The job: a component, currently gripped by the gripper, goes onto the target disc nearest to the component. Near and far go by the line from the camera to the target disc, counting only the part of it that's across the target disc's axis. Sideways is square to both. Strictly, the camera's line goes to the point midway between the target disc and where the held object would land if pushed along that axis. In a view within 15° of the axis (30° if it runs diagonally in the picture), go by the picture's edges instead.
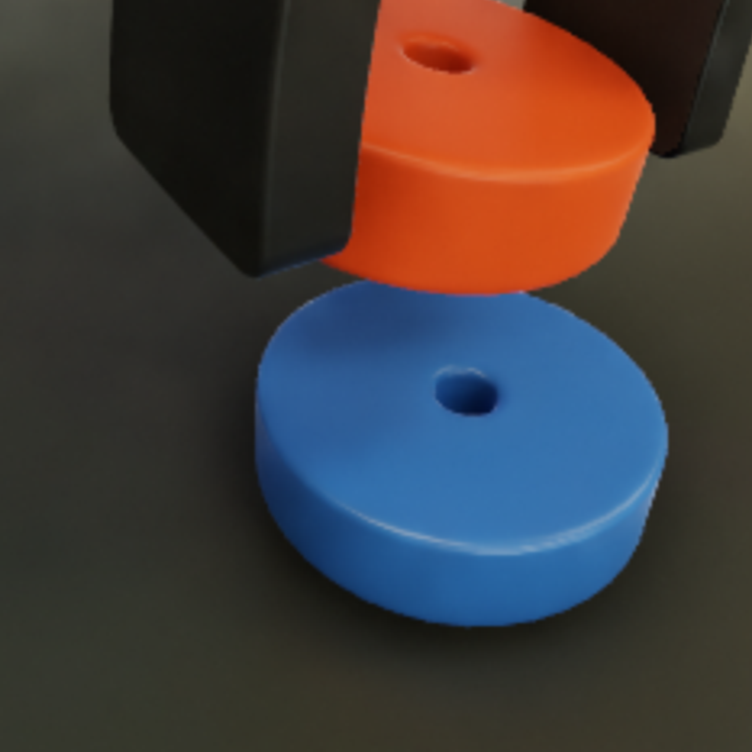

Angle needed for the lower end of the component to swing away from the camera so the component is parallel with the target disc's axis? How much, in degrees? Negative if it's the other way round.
-1

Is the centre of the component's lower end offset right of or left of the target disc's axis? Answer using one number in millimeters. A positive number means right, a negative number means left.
-7.5

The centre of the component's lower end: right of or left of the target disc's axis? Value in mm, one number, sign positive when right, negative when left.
-7.5

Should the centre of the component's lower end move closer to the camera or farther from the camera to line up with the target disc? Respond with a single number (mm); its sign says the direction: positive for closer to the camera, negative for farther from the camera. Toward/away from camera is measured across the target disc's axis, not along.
6.3
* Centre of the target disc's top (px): (466, 388)
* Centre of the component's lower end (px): (411, 168)
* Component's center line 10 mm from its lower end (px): (436, 52)
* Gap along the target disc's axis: 15.4 mm
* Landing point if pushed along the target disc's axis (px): (387, 325)
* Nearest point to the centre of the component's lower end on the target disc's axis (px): (496, 228)
